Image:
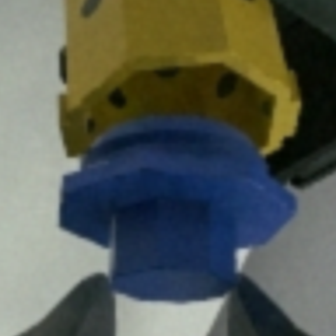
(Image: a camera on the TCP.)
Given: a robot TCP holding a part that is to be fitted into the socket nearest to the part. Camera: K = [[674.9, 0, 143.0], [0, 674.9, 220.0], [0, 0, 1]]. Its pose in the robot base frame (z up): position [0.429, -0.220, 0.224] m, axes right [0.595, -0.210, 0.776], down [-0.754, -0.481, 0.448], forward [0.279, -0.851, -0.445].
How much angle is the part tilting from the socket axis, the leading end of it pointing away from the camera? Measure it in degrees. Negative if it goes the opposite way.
-9
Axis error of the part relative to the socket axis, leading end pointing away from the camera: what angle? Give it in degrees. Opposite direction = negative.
-9
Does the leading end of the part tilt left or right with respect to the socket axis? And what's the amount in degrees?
7° right
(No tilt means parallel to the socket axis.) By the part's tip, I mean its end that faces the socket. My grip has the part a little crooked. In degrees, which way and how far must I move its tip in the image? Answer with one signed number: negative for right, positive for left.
7°
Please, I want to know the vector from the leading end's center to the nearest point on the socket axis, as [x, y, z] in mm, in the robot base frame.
[1.3, -0.3, 1.5]
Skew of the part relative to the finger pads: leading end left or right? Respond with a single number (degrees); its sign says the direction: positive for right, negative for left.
1
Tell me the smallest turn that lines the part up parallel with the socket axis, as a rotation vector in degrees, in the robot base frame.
[-5, 8, -6]
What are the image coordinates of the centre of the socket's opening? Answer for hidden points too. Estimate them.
(179, 131)
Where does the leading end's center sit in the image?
(173, 155)
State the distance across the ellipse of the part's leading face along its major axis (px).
171
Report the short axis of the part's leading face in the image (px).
77
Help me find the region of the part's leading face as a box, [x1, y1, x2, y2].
[88, 112, 259, 189]
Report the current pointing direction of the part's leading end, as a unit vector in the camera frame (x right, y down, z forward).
[0.03, -0.93, 0.36]
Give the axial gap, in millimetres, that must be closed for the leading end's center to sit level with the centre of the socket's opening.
6 mm
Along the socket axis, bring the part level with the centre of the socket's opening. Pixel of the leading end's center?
(170, 132)
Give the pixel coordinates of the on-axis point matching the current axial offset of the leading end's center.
(182, 154)
